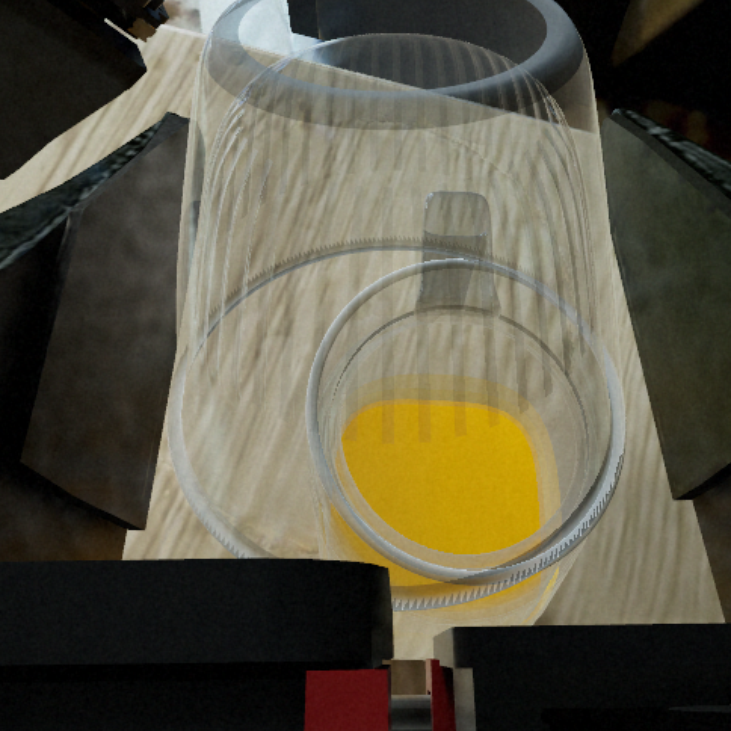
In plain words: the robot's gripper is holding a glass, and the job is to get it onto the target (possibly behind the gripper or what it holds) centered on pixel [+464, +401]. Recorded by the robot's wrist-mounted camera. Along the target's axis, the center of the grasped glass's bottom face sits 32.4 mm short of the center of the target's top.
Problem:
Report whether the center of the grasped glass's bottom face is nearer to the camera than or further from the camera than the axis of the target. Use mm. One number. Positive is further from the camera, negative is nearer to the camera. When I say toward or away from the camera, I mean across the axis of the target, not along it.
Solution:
-10.3
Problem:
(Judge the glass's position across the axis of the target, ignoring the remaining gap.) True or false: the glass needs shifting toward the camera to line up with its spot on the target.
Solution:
False
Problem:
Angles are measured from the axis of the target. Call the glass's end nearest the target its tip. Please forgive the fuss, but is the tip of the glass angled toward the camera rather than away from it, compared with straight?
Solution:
Yes
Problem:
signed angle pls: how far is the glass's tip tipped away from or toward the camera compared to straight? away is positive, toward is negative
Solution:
-23.1°
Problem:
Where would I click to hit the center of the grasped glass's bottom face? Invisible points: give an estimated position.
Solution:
(395, 385)
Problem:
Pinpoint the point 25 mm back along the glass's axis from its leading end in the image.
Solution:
(394, 289)
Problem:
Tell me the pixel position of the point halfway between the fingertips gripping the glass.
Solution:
(395, 107)
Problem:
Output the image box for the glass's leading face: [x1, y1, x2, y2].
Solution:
[167, 245, 625, 614]
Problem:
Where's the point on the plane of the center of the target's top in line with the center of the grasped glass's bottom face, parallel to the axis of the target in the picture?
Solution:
(392, 431)
